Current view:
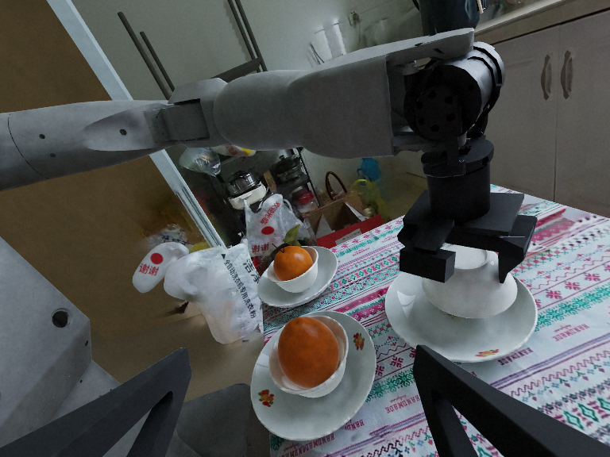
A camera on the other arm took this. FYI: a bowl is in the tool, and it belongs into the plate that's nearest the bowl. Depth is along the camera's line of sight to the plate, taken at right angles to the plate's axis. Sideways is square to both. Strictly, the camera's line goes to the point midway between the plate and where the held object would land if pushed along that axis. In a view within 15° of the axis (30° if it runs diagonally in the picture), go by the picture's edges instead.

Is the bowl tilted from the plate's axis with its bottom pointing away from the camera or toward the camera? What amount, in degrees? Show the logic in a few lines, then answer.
If it were straight, the bowl would be seen about 45° from end-on
It's seen about 42° from end-on
Its tail end leans 45 - 42 = 3° toward the camera, so its bottom points away from the camera
Answer: away, 3°
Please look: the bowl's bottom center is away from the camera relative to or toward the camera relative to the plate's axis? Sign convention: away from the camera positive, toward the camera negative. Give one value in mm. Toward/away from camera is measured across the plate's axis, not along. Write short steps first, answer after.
Bottom at [465, 284], plate at [450, 299]
Gap along the axis ≈ 6.0 mm
Pushed straight in, it lands at [466, 287]
Its miss has a component of 12.0 px away from the camera
Scale that way ≈ 0.55 px/mm
Offset = 12.0 / 0.55 = 21.8 mm
Answer: 21.8
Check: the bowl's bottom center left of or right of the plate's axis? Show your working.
Bottom at [465, 284], plate at [450, 299]
Gap along the axis ≈ 6.0 mm
Pushed straight in, it lands at [466, 287]
Its miss has a component of 17.3 px right
Scale that way ≈ 0.84 px/mm
Offset = 17.3 / 0.84 = 20.6 mm
Answer: right
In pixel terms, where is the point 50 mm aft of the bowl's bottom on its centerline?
[464, 257]
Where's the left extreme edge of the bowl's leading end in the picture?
[422, 284]
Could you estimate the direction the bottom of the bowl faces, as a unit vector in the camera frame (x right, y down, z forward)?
[0.35, 0.79, 0.51]
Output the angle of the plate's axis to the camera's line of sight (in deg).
43°
